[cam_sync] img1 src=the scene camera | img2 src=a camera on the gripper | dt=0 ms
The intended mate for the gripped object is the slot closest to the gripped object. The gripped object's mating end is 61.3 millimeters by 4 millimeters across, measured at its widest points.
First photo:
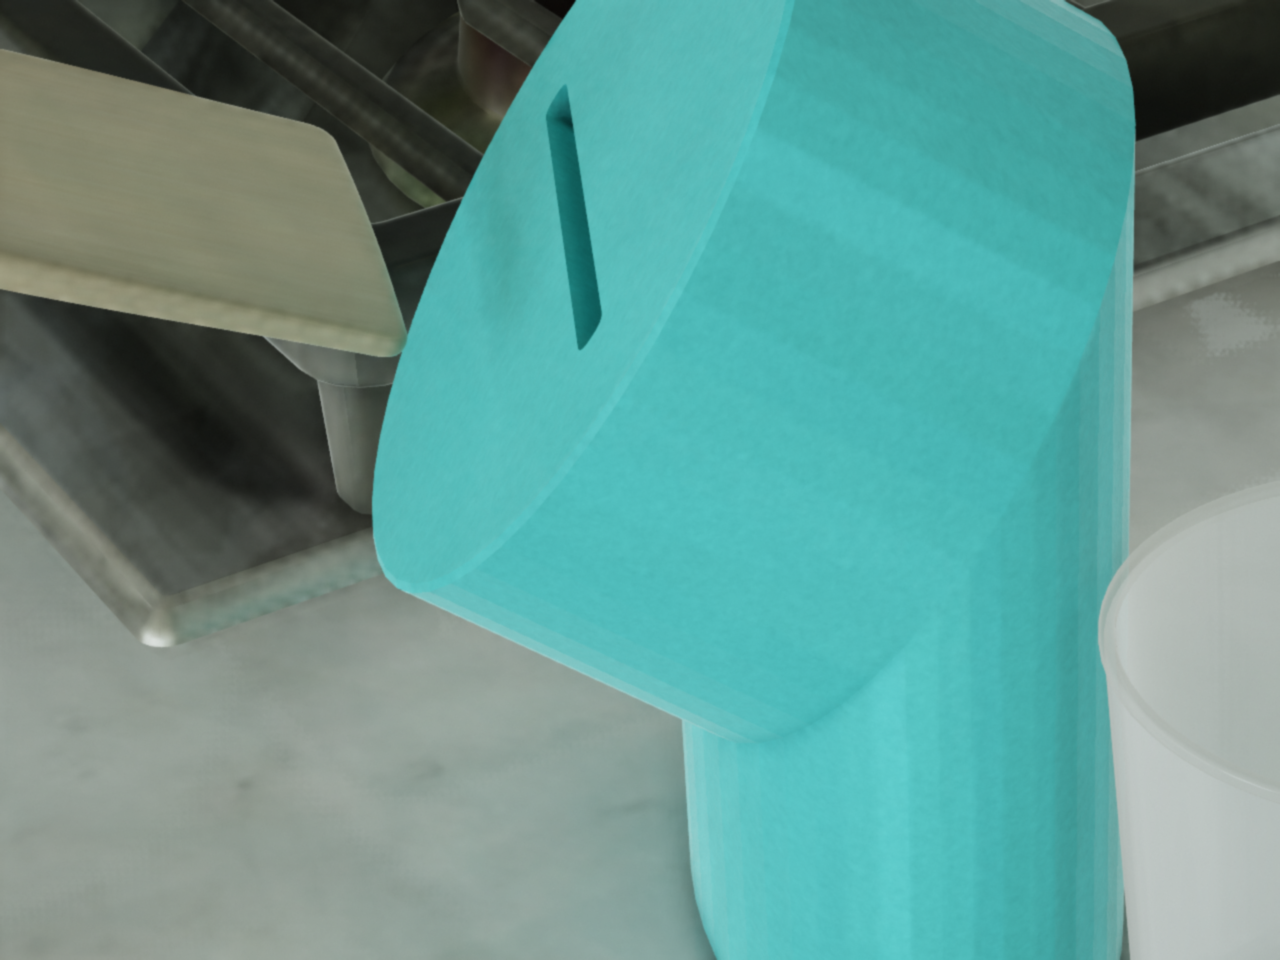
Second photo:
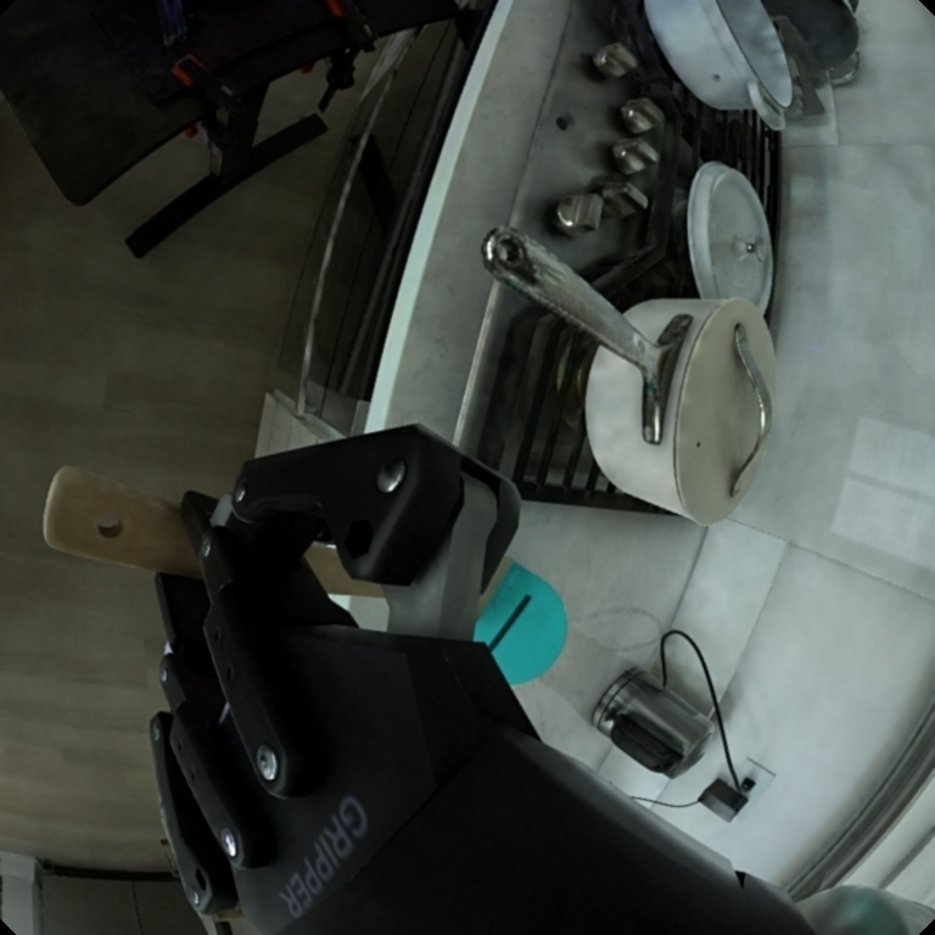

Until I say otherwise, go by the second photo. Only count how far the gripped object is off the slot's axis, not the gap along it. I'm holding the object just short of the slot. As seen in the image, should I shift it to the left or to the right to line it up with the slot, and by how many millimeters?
To the right, 7.1 mm

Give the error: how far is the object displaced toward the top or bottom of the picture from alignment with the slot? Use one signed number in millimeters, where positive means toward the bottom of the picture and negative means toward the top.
-28.8 mm

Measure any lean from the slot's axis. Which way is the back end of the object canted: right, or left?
It's canted left.

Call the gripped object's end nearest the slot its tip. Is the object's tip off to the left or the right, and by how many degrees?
The right, 15°

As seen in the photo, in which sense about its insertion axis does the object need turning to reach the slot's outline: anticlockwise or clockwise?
clockwise

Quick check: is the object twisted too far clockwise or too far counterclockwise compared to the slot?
counterclockwise
